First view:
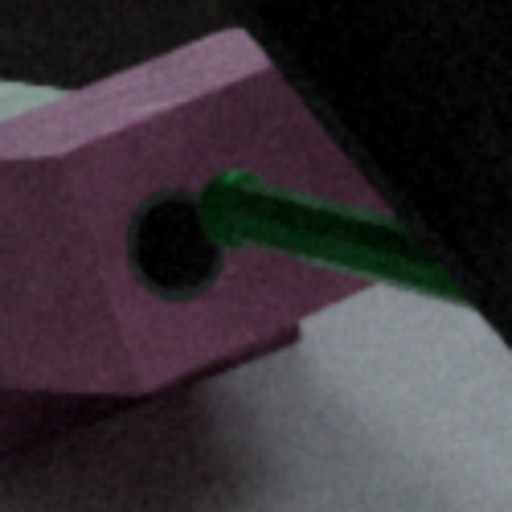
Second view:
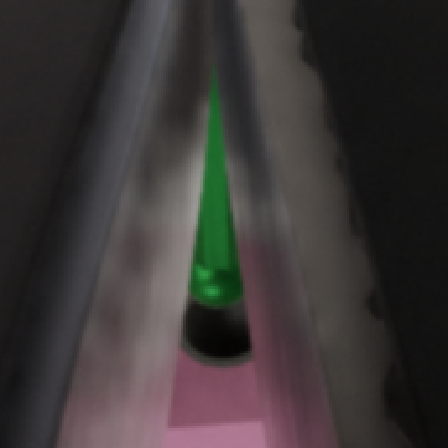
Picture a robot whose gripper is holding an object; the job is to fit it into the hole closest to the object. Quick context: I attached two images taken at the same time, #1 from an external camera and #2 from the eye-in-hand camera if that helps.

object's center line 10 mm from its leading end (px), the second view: [215, 189]
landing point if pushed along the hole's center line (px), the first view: [168, 205]
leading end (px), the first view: [215, 203]
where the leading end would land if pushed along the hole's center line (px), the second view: [221, 354]
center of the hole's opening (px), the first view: [176, 245]
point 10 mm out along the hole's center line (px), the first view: [248, 243]
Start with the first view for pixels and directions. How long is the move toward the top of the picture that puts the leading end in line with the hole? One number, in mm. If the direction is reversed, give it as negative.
-2.7
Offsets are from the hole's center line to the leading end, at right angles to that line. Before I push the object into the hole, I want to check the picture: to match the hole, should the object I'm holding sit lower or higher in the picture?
lower
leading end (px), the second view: [218, 297]
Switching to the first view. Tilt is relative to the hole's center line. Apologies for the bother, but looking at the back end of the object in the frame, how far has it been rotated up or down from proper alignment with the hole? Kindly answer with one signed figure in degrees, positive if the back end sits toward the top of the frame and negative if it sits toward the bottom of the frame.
-9.3°
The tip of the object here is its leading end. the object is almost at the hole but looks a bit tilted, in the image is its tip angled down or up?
its tip is angled up.
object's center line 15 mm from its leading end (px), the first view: [338, 236]
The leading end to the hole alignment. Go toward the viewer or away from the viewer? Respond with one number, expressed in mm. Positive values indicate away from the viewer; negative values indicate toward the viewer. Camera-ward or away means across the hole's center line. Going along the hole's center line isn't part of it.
0.5
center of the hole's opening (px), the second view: [223, 323]
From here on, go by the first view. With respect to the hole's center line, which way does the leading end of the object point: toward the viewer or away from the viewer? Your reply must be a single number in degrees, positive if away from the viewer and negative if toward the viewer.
-2.3
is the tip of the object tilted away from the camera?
no
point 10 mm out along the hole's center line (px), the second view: [220, 238]
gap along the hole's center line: 6.7 mm
